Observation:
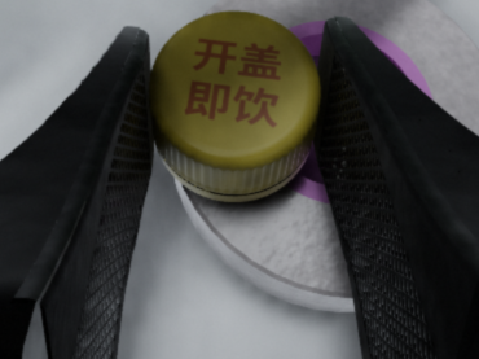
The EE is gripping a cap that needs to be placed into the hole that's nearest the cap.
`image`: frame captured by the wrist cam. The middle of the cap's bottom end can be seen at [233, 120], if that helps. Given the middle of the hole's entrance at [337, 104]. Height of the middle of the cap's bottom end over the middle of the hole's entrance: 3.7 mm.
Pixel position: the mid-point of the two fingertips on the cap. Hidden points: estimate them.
[233, 63]
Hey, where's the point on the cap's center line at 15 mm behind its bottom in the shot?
[234, 84]
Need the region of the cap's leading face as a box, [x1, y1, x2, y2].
[153, 49, 313, 202]
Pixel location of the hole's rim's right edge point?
[419, 126]
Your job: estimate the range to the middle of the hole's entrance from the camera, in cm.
13.6 cm
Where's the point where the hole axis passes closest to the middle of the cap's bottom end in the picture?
[340, 97]
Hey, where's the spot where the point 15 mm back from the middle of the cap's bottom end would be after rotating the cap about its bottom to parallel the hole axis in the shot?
[235, 86]
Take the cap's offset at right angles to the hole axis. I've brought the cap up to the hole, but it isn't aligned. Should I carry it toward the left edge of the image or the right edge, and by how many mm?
The right edge, 19.0 mm
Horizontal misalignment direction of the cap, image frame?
left
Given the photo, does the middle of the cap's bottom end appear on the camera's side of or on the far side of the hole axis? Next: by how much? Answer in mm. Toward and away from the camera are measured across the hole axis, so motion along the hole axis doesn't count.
camera's side, 10.3 mm
